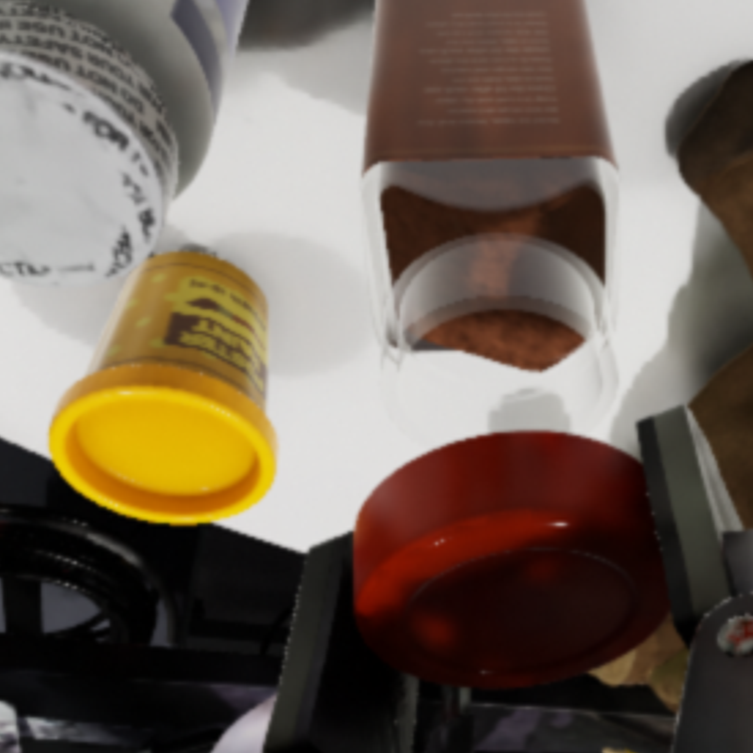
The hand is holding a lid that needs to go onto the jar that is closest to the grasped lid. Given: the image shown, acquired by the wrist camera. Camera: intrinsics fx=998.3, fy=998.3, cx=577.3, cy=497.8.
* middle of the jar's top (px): [501, 388]
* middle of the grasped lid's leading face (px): [512, 532]
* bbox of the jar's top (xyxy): [380, 295, 619, 465]
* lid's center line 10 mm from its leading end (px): [519, 591]
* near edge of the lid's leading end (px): [506, 429]
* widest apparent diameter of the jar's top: 239 px
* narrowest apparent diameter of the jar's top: 169 px
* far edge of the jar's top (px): [505, 466]
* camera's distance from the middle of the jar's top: 16.1 cm
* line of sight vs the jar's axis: 46°
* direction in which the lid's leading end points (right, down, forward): [-0.14, -0.79, 0.60]
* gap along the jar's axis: 28.6 mm
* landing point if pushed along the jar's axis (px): [503, 388]
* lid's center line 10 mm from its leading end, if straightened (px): [515, 591]
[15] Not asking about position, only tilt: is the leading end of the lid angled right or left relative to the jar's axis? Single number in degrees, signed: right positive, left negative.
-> -3
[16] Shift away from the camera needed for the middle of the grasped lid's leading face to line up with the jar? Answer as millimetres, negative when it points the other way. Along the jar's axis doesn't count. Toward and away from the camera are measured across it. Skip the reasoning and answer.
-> 0.1
